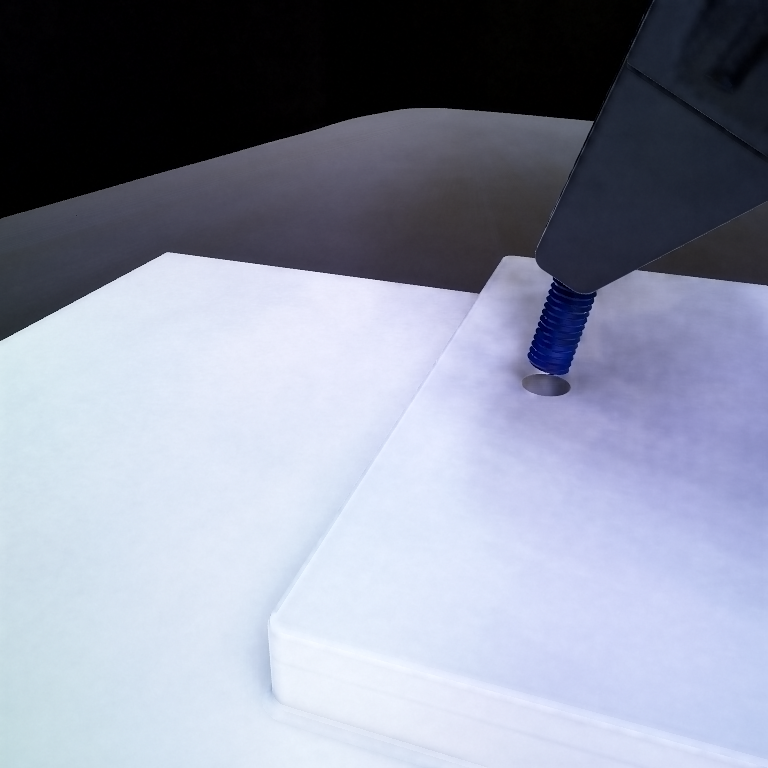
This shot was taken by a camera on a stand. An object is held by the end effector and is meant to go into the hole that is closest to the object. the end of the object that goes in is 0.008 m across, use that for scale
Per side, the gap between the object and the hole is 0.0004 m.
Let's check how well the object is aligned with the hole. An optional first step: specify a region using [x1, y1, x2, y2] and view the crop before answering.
[460, 250, 650, 440]
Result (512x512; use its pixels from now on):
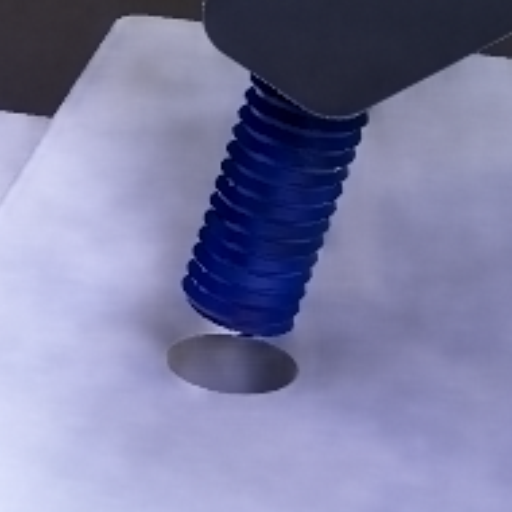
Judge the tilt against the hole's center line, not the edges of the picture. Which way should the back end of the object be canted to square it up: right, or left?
It should be canted left.
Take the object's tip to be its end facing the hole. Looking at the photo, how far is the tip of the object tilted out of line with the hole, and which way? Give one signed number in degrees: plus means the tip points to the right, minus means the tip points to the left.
-11°
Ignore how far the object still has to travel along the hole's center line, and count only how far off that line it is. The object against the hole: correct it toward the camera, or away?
away
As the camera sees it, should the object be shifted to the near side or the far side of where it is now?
the far side
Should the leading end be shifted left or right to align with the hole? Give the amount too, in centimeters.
0.0 cm
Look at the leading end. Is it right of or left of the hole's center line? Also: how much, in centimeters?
0.0 cm
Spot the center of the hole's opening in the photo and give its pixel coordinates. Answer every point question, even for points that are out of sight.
(231, 361)
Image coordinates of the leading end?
(236, 306)
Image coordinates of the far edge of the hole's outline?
(235, 333)
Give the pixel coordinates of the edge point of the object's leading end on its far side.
(239, 281)
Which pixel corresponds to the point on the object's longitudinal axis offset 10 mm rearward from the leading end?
(281, 177)
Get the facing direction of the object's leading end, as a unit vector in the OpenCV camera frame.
[-0.19, 0.84, 0.50]
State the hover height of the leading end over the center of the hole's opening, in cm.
0.6 cm
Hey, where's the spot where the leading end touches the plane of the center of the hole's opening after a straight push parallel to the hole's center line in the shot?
(227, 380)
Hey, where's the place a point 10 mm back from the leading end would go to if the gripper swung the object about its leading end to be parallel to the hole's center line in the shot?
(253, 171)
